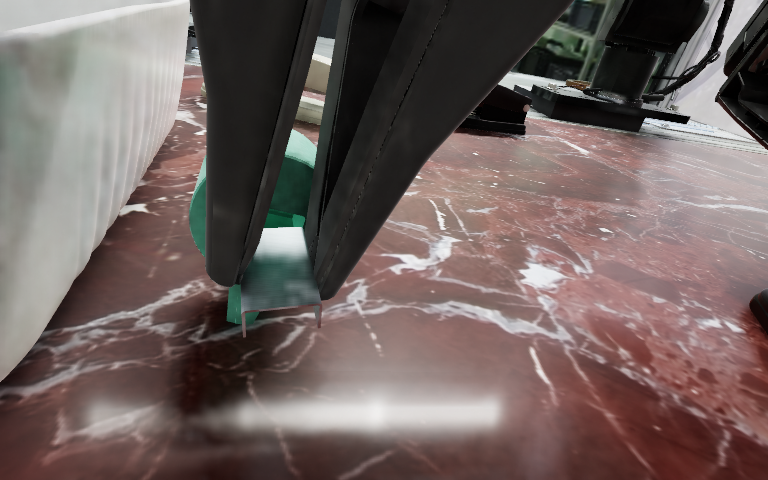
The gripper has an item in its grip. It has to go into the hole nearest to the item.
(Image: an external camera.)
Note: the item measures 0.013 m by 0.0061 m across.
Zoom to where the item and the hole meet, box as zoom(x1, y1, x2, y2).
zoom(150, 160, 380, 390)
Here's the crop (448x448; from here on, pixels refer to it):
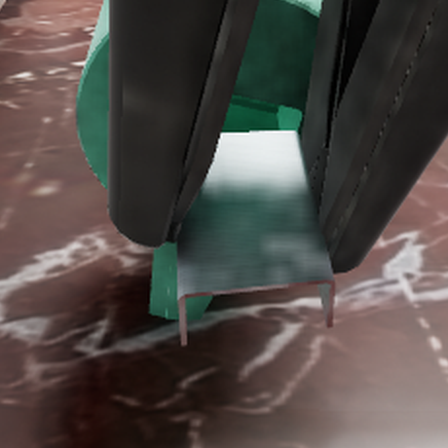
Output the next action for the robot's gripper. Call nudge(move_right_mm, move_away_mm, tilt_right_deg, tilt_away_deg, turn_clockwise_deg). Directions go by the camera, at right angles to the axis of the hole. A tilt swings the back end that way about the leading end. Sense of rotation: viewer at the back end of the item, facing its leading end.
nudge(-0.3, 1.7, -2, -5, 15)
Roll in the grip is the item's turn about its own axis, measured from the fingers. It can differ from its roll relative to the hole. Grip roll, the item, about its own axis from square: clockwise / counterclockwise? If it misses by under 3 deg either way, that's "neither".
counterclockwise
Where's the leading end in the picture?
[237, 156]
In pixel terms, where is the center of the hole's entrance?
[233, 126]
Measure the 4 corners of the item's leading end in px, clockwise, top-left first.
[172, 135], [299, 130], [297, 174], [176, 182]
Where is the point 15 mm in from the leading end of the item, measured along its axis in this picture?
[250, 248]
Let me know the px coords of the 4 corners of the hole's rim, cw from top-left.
[176, 81], [304, 110], [285, 166], [160, 141]
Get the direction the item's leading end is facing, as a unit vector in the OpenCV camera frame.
[-0.29, -0.58, 0.76]
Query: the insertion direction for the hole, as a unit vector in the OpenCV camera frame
[-0.26, -0.51, 0.82]
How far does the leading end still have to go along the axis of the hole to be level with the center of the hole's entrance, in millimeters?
9.8 mm
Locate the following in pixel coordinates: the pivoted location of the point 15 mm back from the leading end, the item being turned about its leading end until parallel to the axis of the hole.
[243, 239]
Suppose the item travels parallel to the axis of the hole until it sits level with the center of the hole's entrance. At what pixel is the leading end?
[235, 113]
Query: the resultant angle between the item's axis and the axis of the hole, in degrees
5
